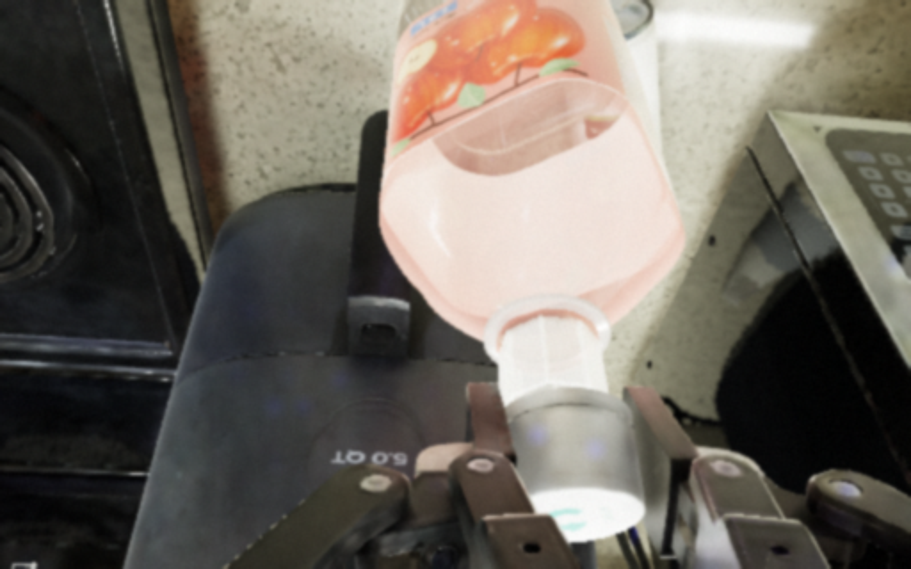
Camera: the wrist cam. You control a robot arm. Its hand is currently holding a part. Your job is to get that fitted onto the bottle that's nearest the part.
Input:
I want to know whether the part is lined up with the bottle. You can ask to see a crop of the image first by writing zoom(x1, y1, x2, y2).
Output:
zoom(480, 349, 700, 569)
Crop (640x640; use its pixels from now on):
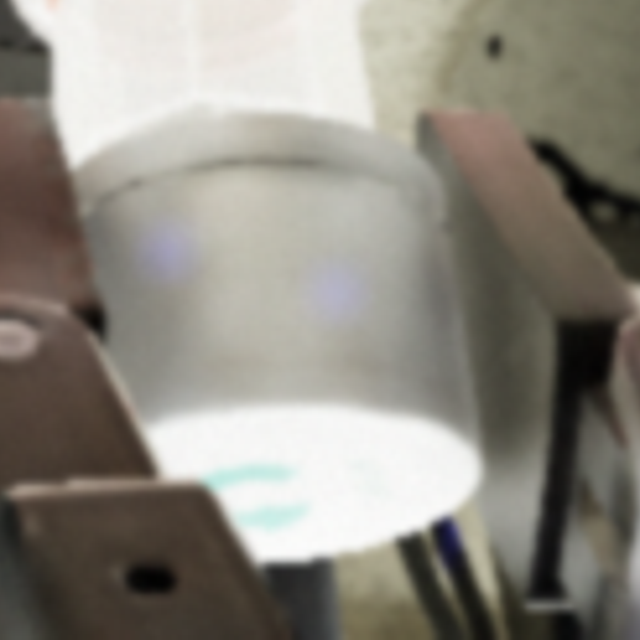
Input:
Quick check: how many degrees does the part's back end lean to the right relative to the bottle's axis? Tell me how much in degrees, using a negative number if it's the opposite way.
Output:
0
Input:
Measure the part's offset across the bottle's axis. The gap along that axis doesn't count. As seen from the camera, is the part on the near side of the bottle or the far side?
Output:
near
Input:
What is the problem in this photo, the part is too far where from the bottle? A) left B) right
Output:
B
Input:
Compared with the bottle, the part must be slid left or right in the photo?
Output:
Left
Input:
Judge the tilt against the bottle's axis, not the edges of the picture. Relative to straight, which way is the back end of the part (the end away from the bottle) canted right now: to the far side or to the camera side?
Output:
Far side
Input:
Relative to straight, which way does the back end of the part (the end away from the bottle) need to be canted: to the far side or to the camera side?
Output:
Camera side
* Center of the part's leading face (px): (241, 210)
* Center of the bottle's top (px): (218, 184)
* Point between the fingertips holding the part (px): (223, 216)
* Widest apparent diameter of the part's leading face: 398 px
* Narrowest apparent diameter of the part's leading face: 191 px
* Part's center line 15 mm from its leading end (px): (262, 388)
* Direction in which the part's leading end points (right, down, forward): [-0.01, -0.77, 0.64]
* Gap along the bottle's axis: 4.3 mm
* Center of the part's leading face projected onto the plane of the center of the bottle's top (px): (235, 165)
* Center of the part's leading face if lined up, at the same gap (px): (223, 228)
